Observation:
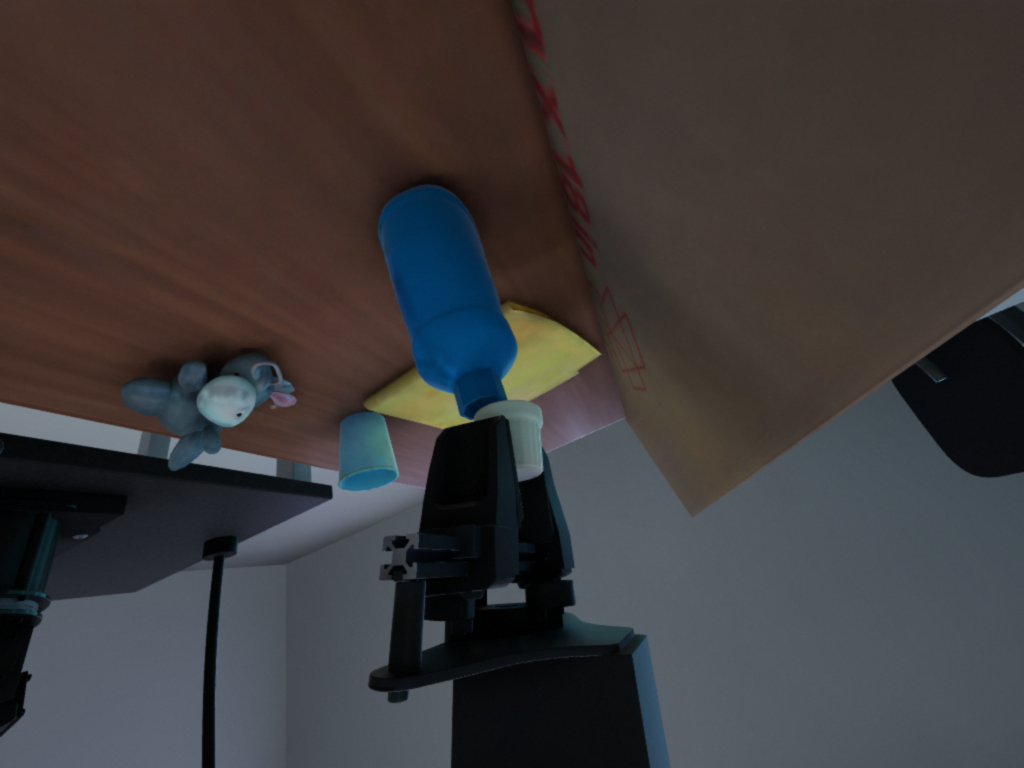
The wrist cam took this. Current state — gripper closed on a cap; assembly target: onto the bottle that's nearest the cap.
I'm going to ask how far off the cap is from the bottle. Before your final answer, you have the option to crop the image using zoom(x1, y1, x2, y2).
zoom(420, 300, 570, 450)
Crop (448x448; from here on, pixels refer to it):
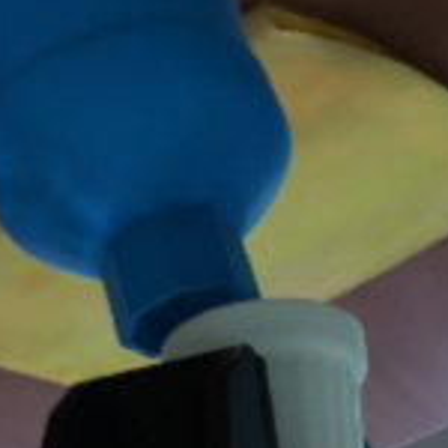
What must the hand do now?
Tilt the cap's rear end 11° right, pivoting on its leading end. Move the cap 8.2 mm left and 8.2 mm to the far side. Then slide it straight on.
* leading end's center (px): [261, 340]
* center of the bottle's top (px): [190, 321]
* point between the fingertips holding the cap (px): [229, 422]
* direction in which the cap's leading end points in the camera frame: [-0.11, -0.87, 0.49]
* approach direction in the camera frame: [-0.30, -0.82, 0.48]
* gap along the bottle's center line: 9.9 mm
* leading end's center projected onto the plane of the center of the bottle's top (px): [239, 276]
